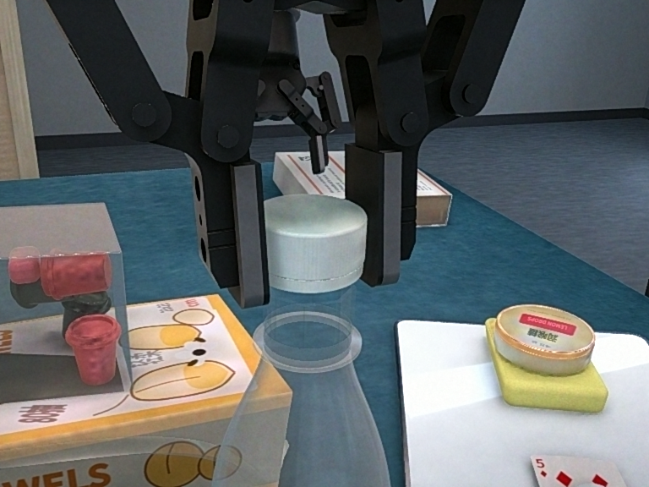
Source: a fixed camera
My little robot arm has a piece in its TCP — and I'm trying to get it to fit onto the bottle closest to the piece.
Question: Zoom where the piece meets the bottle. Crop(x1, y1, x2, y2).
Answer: crop(240, 180, 420, 360)
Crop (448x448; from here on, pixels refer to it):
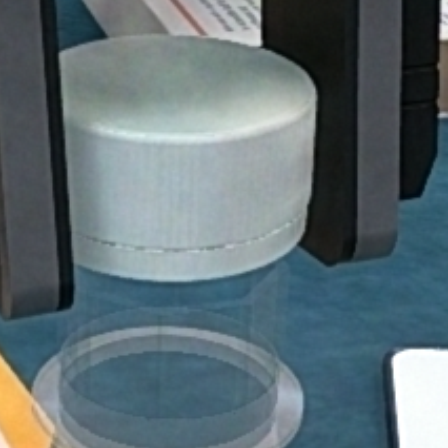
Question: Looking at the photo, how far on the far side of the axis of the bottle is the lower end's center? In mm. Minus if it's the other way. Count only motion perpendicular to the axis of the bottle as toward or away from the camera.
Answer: 2.9
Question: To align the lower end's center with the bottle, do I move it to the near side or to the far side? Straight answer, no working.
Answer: Near side
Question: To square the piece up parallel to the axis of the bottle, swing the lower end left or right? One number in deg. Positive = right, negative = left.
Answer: -1
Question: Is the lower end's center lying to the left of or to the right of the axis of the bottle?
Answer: Left
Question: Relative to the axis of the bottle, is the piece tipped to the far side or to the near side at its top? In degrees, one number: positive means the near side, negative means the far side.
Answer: 1
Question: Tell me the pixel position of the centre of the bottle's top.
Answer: x=172, y=259
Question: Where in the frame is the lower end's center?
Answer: x=168, y=218
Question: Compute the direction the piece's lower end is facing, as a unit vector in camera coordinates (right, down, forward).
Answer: [-0.03, 0.92, 0.40]
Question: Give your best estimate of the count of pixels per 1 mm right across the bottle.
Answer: 9.0
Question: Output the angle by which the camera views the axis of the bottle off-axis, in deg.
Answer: 63
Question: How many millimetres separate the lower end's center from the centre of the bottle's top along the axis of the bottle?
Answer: 3.7 mm
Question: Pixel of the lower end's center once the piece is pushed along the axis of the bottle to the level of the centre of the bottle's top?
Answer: x=167, y=247
